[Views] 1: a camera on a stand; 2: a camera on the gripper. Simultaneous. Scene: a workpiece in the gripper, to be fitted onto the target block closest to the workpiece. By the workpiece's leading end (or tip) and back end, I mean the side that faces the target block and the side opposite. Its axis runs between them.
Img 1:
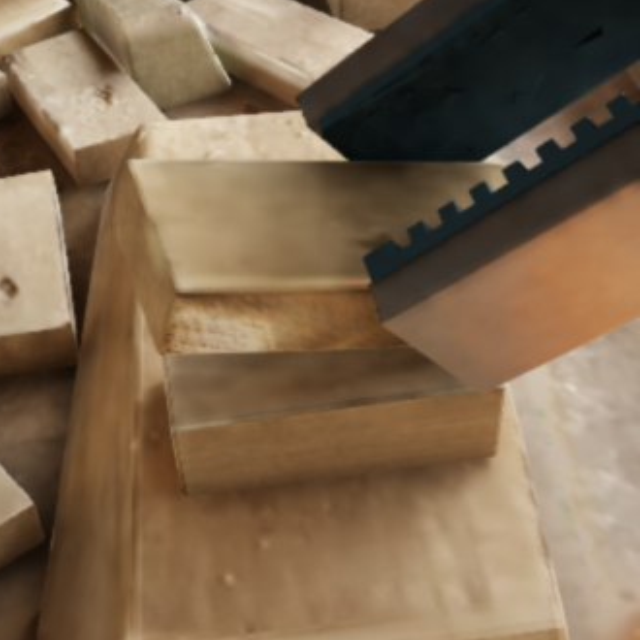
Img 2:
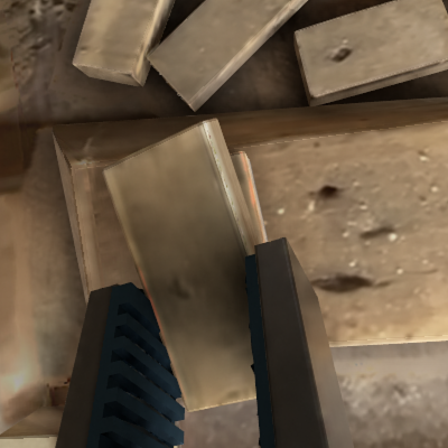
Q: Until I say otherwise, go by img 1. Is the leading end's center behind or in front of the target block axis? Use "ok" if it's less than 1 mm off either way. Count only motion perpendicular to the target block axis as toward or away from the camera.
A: ok

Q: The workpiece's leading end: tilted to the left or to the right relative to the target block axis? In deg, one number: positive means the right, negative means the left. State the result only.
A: -17

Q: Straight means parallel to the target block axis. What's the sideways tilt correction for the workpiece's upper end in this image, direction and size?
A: Left, 17°

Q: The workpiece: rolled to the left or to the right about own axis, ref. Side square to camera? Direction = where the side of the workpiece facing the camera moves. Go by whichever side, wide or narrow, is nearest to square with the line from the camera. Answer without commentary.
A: right

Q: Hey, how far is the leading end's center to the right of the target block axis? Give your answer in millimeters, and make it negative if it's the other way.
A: 0

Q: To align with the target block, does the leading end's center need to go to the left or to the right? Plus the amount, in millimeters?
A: 0 mm

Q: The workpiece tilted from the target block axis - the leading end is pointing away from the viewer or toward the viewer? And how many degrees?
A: away, 5°

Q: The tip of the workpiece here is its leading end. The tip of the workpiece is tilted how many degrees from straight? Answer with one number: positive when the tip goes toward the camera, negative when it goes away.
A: -5°

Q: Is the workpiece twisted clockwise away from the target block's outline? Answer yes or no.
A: No

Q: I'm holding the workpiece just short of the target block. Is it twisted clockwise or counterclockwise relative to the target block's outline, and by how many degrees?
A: Counterclockwise, 4 degrees.
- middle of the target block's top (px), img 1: (318, 343)
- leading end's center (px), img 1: (318, 285)
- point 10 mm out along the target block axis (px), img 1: (316, 291)
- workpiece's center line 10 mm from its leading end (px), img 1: (341, 234)
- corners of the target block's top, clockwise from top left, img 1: (150, 306), (455, 260), (513, 386), (169, 434)
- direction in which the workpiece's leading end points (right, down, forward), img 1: [-0.10, 0.66, 0.75]
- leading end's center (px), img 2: (208, 250)
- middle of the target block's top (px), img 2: (214, 247)
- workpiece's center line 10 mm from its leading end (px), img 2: (196, 267)
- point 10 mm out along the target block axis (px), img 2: (206, 248)
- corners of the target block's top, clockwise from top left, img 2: (149, 169), (244, 147), (286, 335), (181, 357)
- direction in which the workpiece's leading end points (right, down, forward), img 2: [0.17, -0.07, 0.98]
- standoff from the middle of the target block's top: 11 mm
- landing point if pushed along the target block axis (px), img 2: (216, 249)
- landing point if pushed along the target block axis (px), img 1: (320, 340)

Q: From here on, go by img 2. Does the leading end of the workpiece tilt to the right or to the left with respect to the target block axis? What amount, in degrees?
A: right, 4°

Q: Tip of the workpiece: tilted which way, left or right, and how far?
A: 4° to the right
